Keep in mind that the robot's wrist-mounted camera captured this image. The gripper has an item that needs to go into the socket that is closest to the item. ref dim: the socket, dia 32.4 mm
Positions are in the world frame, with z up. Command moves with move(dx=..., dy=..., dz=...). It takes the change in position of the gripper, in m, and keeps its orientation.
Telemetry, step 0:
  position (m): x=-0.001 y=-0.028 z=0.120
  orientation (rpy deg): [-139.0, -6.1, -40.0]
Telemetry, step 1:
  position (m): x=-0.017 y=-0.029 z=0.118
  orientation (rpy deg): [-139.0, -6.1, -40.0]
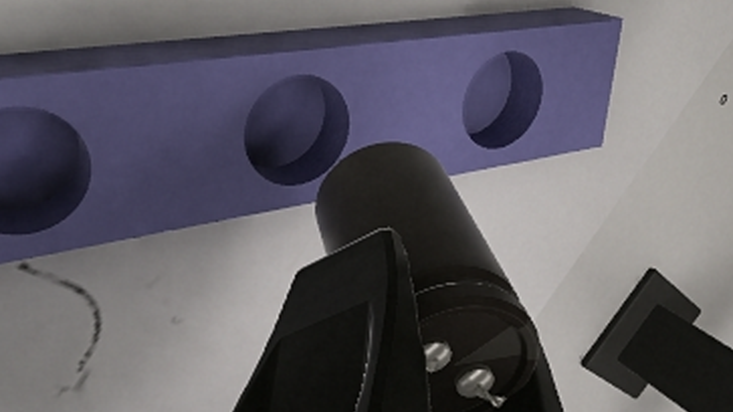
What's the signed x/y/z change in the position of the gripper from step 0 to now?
x=-0.016 y=-0.001 z=-0.002

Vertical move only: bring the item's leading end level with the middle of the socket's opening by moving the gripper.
move(dx=0.000, dy=0.000, dz=-0.061)

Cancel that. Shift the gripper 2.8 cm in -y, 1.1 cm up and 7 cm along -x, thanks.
move(dx=-0.070, dy=-0.028, dz=0.011)
